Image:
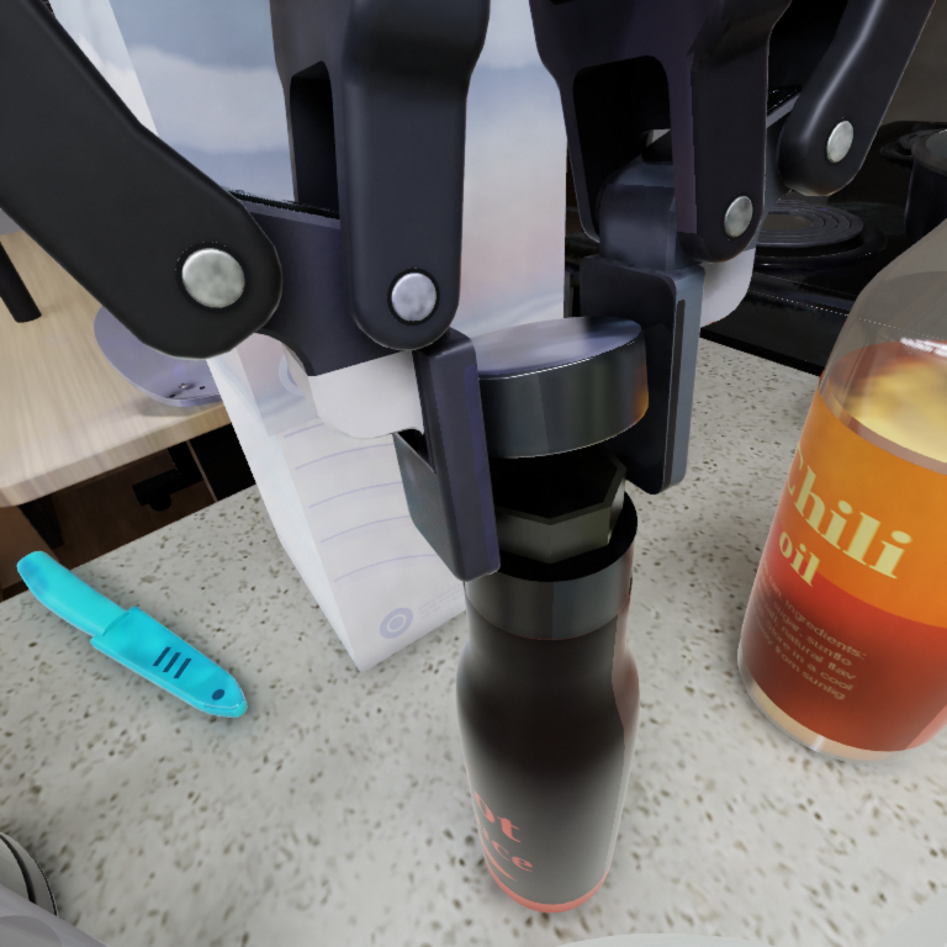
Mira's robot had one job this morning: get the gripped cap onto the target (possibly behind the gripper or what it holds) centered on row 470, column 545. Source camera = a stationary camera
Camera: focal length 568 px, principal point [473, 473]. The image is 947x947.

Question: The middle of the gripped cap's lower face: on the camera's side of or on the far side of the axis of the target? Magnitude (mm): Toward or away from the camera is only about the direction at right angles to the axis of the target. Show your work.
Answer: Lower end at [542, 417], target at [545, 470]
Gap along the axis ≈ 11.0 mm
Pushed straight on, it lands at [543, 471]
Its miss has a component of 1.1 px towards the camera
Scale that way ≈ 3.59 px/mm
Offset = 1.1 / 3.59 = 0.3 mm
Final answer: camera's side, 0.3 mm
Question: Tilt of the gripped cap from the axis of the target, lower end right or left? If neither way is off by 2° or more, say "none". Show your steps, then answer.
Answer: Lower end at [542, 417]
10 mm back along its center line: [534, 356]
If it were straight, that would be at [542, 361]
The difference has a component of 8.7 px left
At about 6.66 px/mm, that's 8.7 / 6.66 = 1.3 mm
Its top leans asin(1.3 / 10) = 7° that way, so its lower end points right
Final answer: right
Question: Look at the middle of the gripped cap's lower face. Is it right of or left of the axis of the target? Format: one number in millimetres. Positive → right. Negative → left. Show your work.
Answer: Lower end at [542, 417], target at [545, 470]
Gap along the axis ≈ 11.0 mm
Pushed straight on, it lands at [543, 471]
Its miss has a component of 2.5 px left
Scale that way ≈ 5.85 px/mm
Offset = 2.5 / 5.85 = 0.4 mm
Final answer: -0.4
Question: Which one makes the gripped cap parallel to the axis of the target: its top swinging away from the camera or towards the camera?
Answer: towards
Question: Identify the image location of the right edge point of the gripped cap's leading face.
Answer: [647, 403]
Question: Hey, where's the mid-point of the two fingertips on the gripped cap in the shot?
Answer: [547, 506]
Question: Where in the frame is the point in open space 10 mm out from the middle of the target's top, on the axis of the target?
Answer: [545, 421]
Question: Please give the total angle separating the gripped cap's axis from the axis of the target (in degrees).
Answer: 15°
